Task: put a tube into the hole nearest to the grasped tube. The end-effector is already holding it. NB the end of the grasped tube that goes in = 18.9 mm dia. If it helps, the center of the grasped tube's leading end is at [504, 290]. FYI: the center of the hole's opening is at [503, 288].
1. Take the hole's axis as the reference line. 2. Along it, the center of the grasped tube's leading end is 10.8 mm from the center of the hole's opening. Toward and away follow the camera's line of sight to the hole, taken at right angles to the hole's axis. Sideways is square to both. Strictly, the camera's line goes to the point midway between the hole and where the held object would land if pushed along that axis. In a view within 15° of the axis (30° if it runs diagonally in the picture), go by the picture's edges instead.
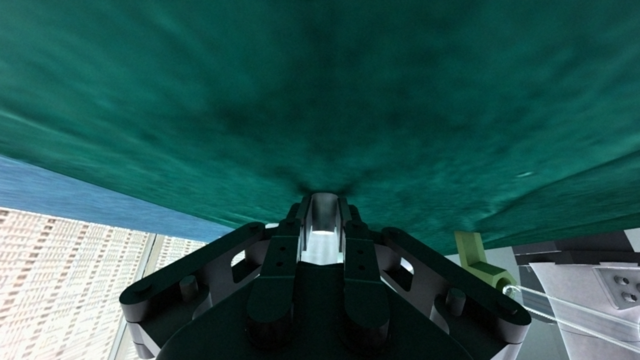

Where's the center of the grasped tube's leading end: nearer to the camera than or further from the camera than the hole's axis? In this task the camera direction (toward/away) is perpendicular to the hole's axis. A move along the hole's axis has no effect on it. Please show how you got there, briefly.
Leading end at [504, 290], hole at [503, 288]
Gap along the axis ≈ 10.8 mm
Pushed straight in, it lands at [494, 286]
Its miss has a component of 10.0 px nearer to the camera
Scale that way ≈ 0.74 px/mm
Offset = 10.0 / 0.74 = 13.5 mm
Answer: Nearer
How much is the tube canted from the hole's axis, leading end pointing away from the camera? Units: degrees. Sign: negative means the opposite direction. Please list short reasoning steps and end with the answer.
Leading end at [504, 290]
50 mm back along its center line: [574, 315]
If it were straight, that would be at [573, 320]
The difference has a component of 0.9 px further from the camera
At about 0.92 px/mm, that's 0.9 / 0.92 = 1.0 mm
Its tail end leans asin(1.0 / 50) = 1° that way, so its leading end points nearer to the camera
Answer: -1
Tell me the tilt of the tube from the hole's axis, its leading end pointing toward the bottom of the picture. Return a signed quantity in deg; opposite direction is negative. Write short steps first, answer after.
Leading end at [504, 290]
50 mm back along its center line: [574, 315]
If it were straight, that would be at [573, 320]
The difference has a component of 5.0 px toward the top of the picture
At about 1.29 px/mm, that's 5.0 / 1.29 = 3.9 mm
Its tail end leans asin(3.9 / 50) = 4° that way, so its leading end points toward the bottom of the picture
Answer: 4
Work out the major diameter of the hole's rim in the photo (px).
22
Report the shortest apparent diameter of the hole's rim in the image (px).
16
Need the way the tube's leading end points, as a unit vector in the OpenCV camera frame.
[-0.27, 0.11, 0.96]
